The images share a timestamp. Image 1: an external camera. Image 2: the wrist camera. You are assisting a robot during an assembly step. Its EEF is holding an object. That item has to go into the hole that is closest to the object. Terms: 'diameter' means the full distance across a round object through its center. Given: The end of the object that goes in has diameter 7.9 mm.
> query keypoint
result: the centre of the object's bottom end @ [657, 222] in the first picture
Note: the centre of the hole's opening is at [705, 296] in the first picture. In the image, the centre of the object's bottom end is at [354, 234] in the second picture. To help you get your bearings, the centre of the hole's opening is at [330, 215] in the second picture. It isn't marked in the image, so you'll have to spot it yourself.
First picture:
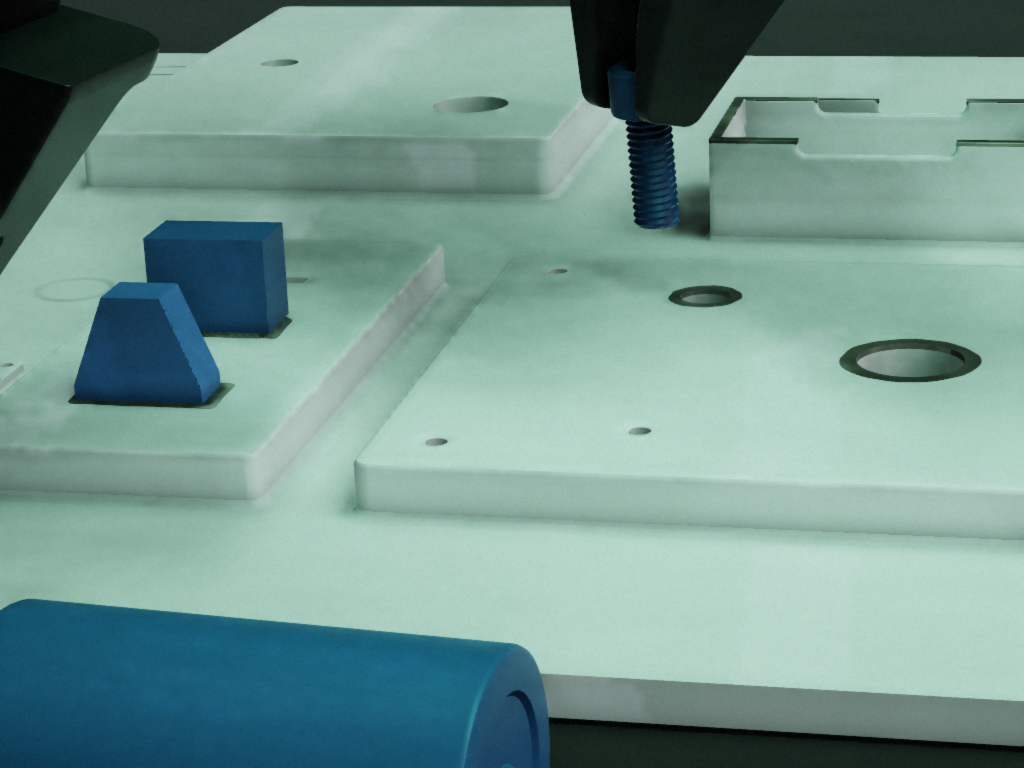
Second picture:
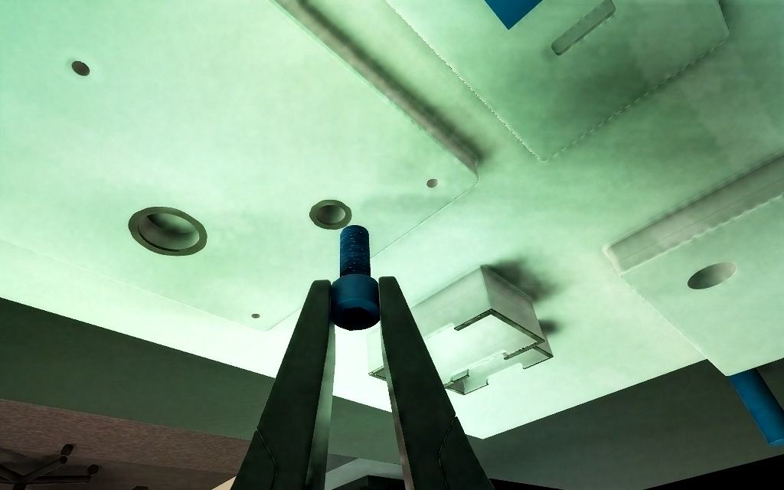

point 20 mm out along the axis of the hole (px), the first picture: [703, 183]
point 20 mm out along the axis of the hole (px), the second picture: [330, 267]
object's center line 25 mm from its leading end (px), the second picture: [355, 306]
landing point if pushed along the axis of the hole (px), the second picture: [353, 202]
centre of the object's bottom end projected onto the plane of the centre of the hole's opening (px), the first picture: [658, 292]
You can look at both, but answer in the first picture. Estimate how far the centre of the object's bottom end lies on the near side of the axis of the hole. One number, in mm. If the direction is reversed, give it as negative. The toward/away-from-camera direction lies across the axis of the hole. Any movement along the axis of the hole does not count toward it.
-2.8
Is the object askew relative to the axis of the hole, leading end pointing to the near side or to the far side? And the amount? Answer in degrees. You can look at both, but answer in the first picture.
far side, 4°
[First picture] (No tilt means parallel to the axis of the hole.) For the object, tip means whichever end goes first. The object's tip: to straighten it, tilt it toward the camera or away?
Toward, by 4°.
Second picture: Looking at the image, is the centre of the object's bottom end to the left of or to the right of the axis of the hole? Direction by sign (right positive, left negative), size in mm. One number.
6.7
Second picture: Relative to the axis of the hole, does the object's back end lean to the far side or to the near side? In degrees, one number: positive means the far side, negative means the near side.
-5
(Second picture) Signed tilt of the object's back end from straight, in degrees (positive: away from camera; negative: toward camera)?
-5°
